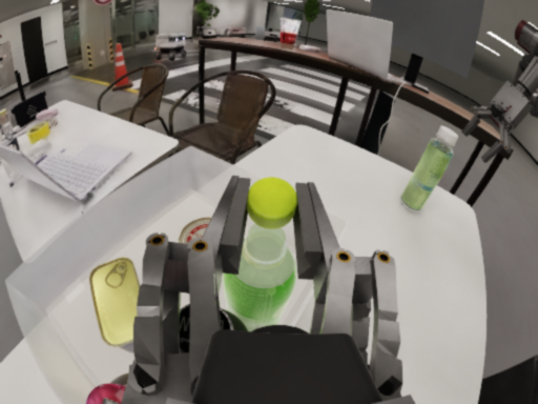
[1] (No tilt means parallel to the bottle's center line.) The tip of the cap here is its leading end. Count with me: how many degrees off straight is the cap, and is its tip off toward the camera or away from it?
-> 17.2 degrees, away from the camera.
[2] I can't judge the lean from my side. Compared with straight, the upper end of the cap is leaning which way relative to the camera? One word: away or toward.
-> toward
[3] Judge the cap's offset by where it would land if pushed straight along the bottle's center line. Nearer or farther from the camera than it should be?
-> farther
